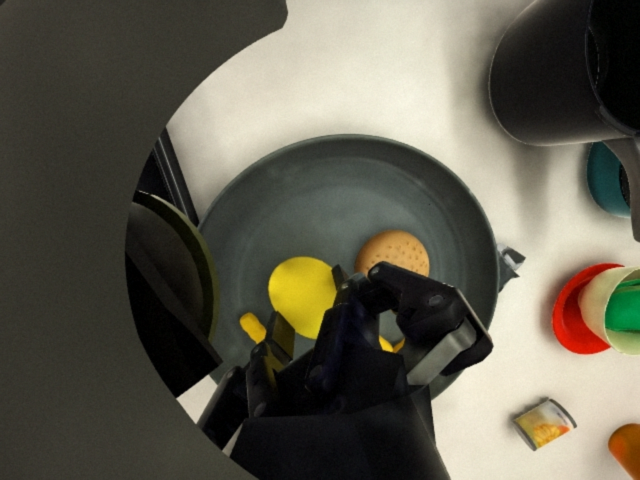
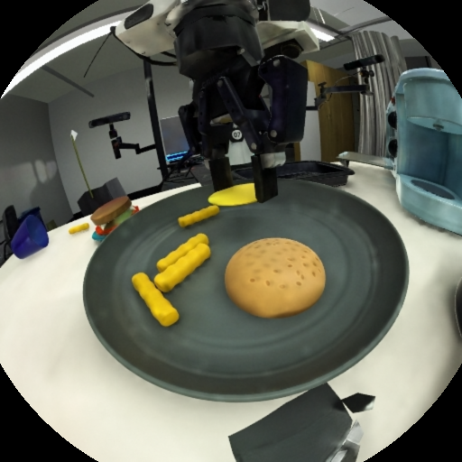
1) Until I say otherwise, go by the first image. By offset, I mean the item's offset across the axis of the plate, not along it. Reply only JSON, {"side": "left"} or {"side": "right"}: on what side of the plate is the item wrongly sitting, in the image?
{"side": "left"}
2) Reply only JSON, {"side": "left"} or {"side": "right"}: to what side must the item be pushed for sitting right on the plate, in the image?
{"side": "right"}
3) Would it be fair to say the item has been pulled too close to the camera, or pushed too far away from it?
pulled
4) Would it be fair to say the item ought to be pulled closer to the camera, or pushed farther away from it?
pushed
